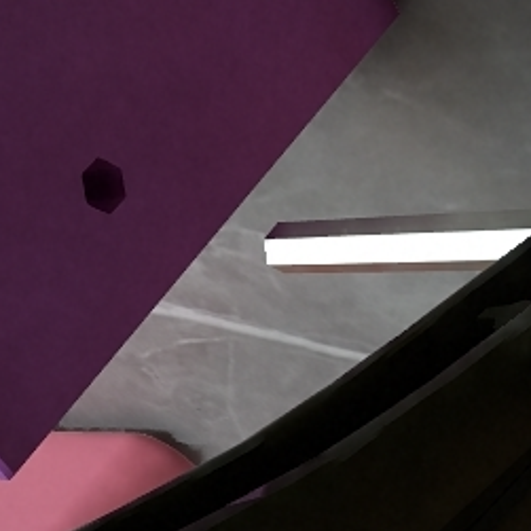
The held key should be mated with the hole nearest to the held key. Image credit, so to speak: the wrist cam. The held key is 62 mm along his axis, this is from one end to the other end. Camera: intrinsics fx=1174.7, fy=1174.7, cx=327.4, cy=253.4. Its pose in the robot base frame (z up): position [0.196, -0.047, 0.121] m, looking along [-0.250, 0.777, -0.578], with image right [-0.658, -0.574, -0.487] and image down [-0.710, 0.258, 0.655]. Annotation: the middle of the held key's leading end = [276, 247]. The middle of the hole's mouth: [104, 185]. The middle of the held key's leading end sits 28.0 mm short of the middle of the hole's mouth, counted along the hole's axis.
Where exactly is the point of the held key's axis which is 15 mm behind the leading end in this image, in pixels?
[414, 245]

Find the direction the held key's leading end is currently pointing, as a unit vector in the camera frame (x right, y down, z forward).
[-0.75, 0.01, 0.66]

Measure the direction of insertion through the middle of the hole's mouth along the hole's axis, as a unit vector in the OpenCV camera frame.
[-0.75, 0.03, 0.66]

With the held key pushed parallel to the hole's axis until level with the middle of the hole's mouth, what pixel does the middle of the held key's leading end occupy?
[80, 255]

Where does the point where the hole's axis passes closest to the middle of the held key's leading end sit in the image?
[299, 165]

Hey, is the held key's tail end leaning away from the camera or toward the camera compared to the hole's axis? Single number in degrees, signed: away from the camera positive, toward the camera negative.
+0.2

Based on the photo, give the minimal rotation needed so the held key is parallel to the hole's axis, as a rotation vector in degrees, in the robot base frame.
[0, 0, 1]

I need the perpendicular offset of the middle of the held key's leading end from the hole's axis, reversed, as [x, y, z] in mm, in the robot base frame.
[3.3, -1.1, -7.2]

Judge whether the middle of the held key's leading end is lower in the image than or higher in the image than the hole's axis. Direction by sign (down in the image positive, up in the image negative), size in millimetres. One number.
+7.1

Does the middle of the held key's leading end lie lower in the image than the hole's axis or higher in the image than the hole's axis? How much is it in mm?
7.1 mm lower

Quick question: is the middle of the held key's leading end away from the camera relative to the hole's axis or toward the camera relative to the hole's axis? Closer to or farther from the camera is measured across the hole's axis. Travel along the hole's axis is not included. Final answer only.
toward

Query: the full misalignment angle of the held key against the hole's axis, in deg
0.9
